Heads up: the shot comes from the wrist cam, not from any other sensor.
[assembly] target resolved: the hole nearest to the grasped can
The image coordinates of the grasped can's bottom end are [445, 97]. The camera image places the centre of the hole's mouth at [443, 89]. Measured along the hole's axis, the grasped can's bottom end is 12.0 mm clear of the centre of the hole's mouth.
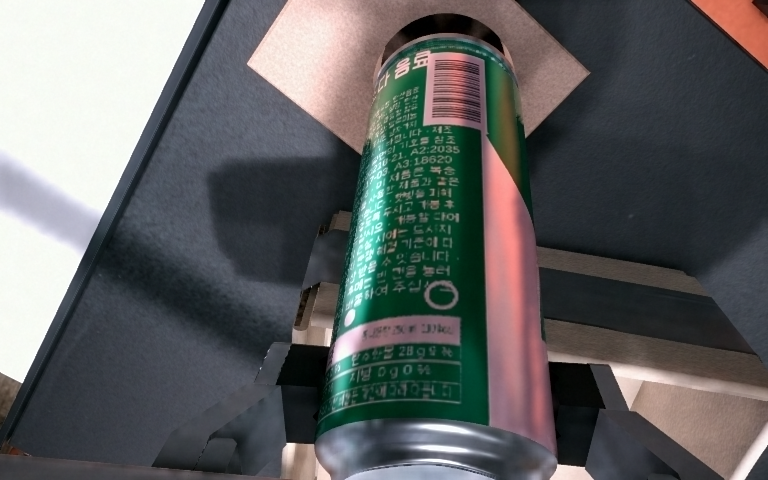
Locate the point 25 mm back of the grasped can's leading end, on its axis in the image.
[443, 144]
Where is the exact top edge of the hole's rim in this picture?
[447, 13]
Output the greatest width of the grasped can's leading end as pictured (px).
145
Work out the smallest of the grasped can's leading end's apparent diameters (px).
119
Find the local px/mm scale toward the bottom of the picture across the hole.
2.7
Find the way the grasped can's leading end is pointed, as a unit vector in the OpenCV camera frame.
[0.09, -0.79, 0.61]
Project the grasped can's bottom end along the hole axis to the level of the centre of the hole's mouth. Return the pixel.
[444, 90]
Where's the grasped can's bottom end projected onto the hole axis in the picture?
[443, 97]
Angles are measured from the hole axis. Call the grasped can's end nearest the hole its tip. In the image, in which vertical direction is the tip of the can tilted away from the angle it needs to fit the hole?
Up
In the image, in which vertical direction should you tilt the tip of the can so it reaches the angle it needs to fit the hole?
Down
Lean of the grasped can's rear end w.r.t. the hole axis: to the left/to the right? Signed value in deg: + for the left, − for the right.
+1
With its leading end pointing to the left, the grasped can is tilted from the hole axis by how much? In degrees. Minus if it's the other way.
-1
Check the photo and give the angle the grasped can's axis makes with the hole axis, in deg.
24
